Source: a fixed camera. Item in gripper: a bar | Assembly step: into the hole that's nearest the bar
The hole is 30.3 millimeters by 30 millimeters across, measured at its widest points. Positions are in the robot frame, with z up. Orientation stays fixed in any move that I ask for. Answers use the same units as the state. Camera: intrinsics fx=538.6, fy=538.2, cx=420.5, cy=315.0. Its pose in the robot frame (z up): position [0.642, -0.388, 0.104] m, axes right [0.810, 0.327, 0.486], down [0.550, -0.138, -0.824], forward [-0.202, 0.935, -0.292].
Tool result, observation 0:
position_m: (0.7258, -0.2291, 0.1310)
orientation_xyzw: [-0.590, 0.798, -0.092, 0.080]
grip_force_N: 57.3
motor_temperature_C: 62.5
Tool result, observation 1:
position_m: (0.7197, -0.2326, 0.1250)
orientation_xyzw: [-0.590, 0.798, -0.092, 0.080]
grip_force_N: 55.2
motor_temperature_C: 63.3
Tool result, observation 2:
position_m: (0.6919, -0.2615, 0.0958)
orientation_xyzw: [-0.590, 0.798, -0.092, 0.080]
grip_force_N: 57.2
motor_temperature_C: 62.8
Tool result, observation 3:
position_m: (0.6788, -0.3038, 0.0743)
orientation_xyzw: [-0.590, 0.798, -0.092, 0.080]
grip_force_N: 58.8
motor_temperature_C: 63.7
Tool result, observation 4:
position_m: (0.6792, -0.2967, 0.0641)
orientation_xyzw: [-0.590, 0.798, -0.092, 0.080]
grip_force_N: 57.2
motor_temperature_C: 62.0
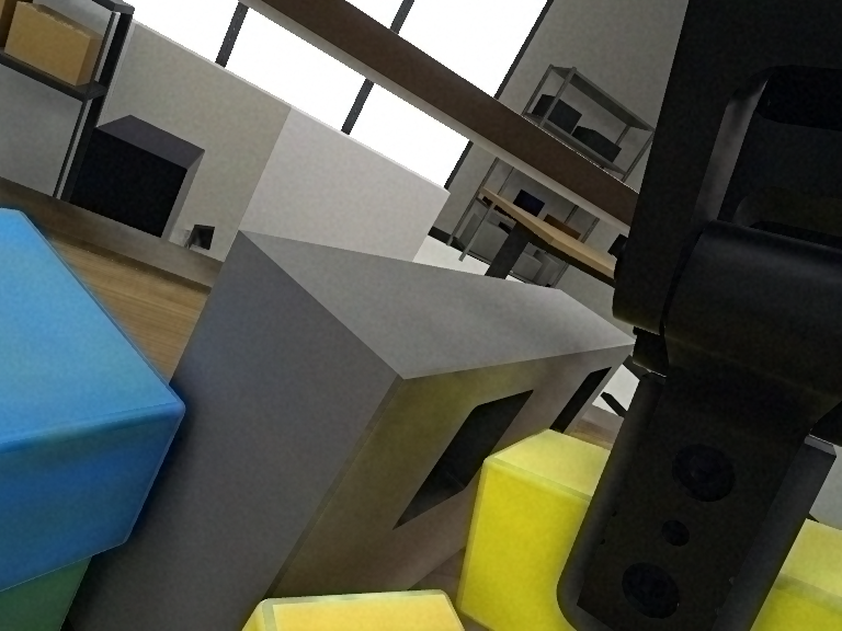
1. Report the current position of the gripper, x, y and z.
(0.6792, -0.2967, 0.0641)
